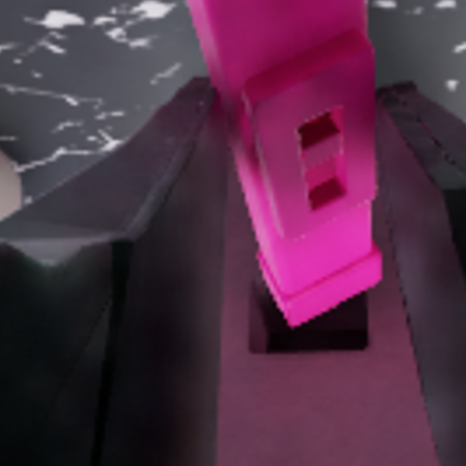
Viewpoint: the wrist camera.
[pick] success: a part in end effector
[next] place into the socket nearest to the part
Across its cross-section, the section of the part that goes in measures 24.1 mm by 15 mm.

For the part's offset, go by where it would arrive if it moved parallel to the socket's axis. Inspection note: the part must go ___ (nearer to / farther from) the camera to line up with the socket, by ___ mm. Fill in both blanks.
Nearer to, 4.3 mm
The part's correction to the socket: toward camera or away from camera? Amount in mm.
Toward camera, 4.3 mm.
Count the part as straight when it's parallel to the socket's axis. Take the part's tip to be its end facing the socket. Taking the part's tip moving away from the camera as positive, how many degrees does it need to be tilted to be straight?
-6°
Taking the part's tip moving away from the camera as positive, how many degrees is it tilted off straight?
6°
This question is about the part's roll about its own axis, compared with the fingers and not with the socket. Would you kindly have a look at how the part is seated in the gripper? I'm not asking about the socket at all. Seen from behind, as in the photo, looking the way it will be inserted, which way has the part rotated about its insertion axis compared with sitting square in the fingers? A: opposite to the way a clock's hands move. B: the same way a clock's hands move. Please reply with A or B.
A
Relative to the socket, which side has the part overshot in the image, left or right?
Right
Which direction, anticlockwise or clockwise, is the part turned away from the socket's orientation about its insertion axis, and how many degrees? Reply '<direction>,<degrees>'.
anticlockwise,28
